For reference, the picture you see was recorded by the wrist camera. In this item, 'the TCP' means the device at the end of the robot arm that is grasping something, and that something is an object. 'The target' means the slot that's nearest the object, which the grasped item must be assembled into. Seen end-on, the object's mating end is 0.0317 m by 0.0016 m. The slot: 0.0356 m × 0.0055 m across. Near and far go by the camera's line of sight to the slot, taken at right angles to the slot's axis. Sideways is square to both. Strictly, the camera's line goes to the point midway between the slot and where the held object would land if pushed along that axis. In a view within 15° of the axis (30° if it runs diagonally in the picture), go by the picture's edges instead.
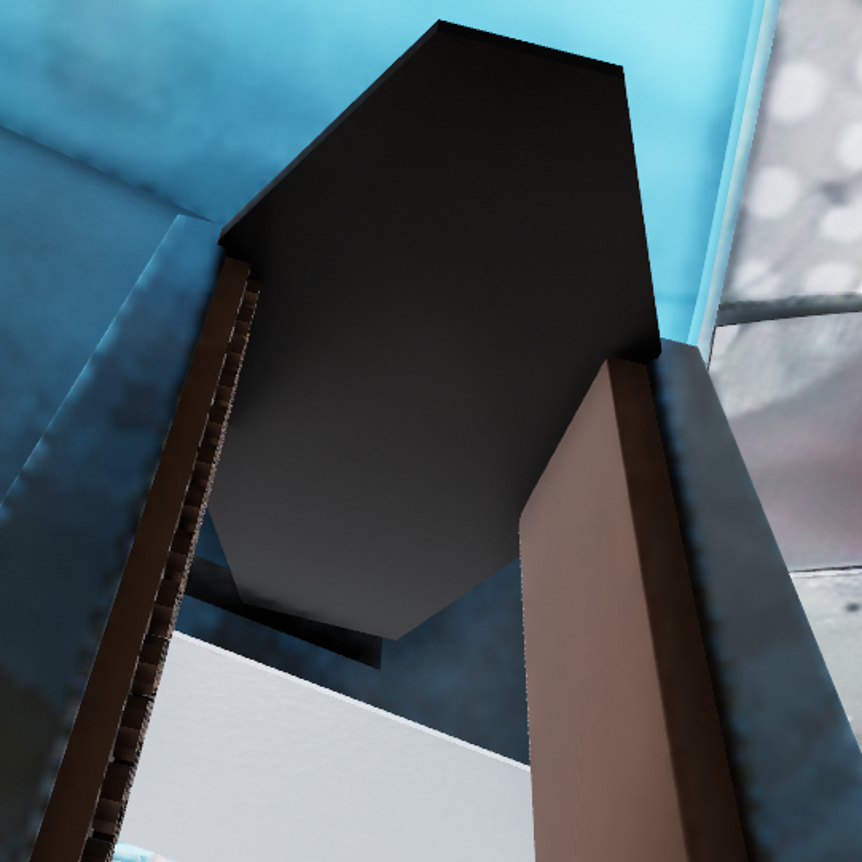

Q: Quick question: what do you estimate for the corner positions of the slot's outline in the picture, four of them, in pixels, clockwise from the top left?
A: (71, 506), (383, 629), (380, 670), (56, 544)

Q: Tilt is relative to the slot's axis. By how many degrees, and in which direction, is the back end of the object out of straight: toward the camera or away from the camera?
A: 10.1°, toward the camera

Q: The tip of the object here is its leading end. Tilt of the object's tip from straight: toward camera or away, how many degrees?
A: Away, 10.1°

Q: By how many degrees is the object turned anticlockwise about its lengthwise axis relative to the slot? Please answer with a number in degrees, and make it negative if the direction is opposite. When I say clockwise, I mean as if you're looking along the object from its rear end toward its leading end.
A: -0.3

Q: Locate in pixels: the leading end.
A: (320, 615)

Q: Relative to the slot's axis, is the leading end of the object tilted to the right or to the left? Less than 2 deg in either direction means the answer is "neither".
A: right

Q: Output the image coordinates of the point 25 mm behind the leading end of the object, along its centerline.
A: (379, 455)

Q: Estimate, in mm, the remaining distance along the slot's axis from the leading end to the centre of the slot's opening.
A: 2.9 mm

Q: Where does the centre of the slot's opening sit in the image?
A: (226, 588)

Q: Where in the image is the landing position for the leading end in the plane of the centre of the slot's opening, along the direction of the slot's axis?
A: (308, 631)

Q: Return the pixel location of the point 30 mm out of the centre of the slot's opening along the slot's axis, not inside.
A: (356, 385)
